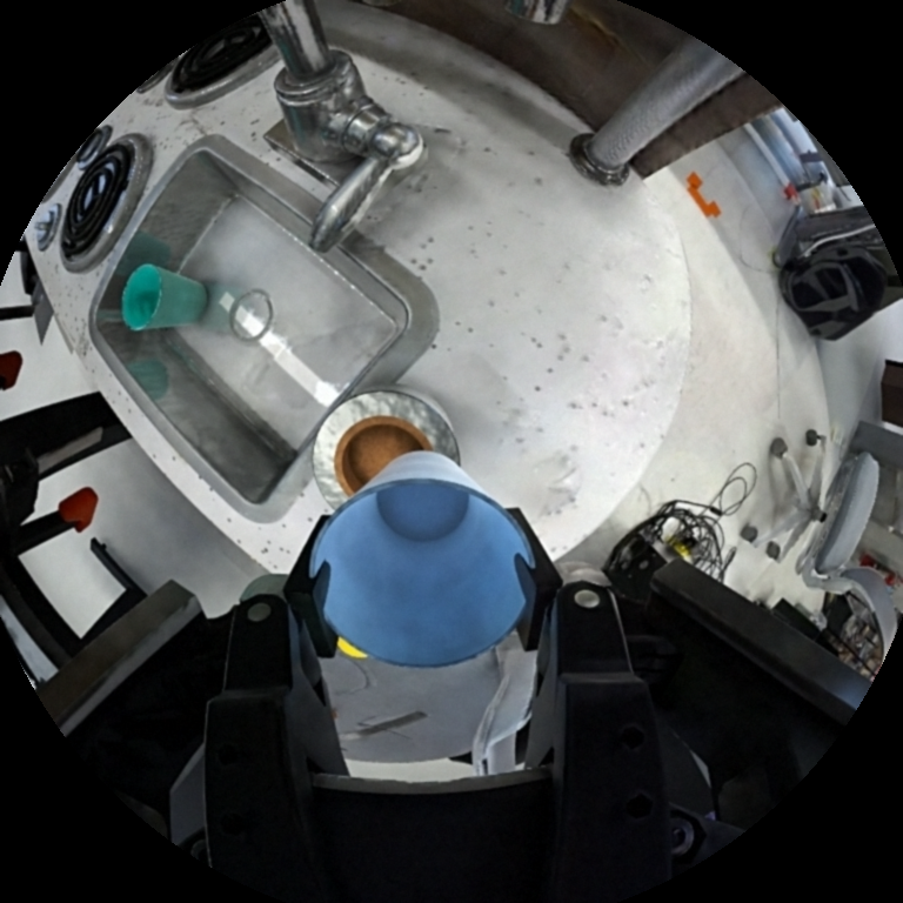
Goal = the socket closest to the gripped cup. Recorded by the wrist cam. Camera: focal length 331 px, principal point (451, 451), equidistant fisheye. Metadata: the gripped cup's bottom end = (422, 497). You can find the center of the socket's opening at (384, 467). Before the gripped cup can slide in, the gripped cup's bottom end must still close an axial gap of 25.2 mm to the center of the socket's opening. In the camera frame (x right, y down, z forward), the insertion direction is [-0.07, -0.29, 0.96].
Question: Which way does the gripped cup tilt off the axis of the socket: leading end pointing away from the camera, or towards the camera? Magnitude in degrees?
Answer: away, 8°
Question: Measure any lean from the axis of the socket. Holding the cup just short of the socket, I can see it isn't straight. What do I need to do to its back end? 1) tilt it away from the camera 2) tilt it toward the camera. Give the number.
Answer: 1
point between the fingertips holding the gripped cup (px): (422, 531)
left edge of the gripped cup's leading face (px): (375, 488)
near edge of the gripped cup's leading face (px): (432, 451)
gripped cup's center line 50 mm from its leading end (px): (422, 555)
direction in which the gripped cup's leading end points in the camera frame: [-0.08, -0.16, 0.98]
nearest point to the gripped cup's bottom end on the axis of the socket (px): (376, 488)
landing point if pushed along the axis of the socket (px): (423, 475)
